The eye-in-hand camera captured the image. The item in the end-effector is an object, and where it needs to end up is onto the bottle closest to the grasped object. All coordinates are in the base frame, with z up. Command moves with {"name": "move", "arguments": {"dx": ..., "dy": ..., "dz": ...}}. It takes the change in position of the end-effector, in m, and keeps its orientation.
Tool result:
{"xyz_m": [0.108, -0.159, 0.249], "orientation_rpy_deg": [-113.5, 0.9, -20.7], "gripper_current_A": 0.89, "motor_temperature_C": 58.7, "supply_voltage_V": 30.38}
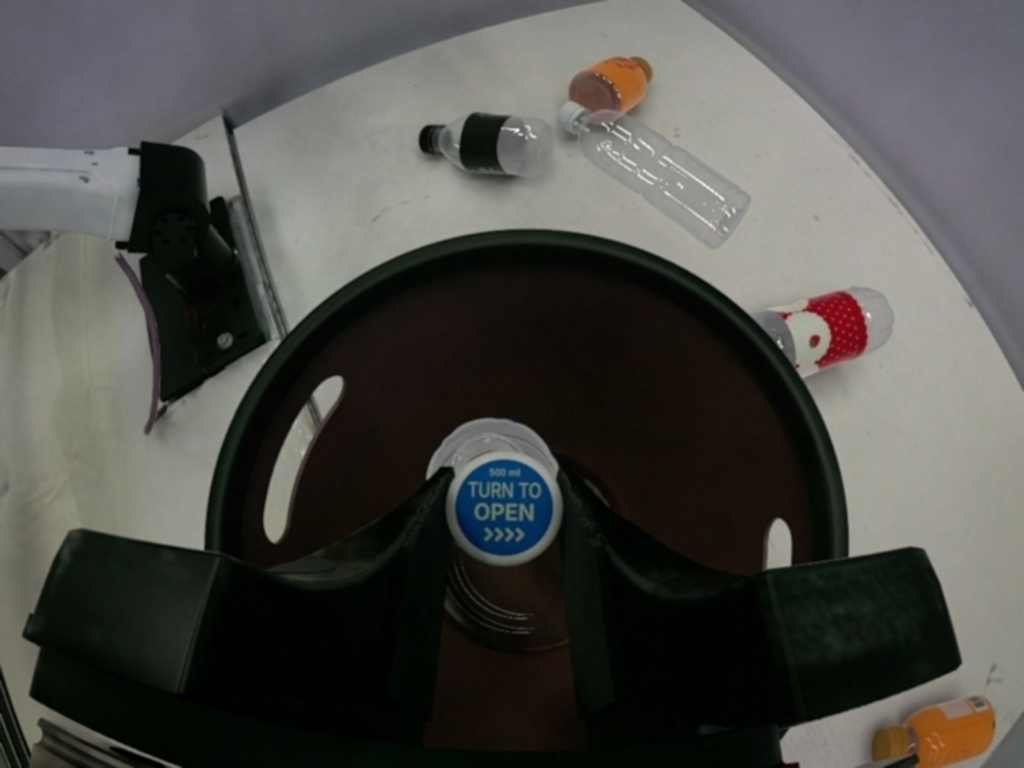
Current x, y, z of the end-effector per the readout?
[0.108, -0.159, 0.249]
